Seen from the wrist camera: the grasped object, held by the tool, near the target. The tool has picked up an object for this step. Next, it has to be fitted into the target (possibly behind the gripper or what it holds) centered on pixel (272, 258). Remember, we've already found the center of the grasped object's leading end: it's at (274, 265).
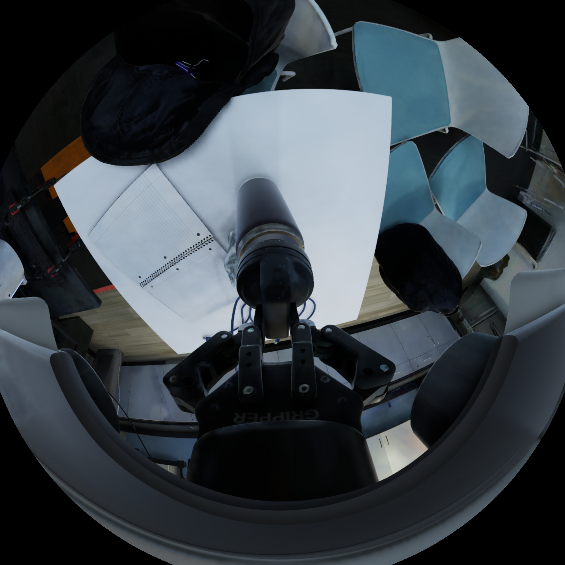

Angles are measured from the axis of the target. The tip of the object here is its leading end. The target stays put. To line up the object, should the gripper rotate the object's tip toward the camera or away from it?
Rotate the tip 2° toward the camera.
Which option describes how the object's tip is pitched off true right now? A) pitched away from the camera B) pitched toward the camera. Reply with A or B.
A
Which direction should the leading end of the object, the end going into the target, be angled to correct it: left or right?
left
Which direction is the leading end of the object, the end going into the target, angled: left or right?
right
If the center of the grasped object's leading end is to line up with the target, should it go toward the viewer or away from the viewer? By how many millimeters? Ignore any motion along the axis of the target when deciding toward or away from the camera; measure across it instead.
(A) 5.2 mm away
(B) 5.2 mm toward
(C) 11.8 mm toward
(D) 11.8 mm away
A
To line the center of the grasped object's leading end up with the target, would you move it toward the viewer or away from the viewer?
Away
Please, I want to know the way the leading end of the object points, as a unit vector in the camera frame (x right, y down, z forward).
[-0.05, -0.70, 0.72]
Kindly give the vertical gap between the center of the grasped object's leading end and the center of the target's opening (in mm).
18.9 mm
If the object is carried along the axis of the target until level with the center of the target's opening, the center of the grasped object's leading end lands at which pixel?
(272, 255)
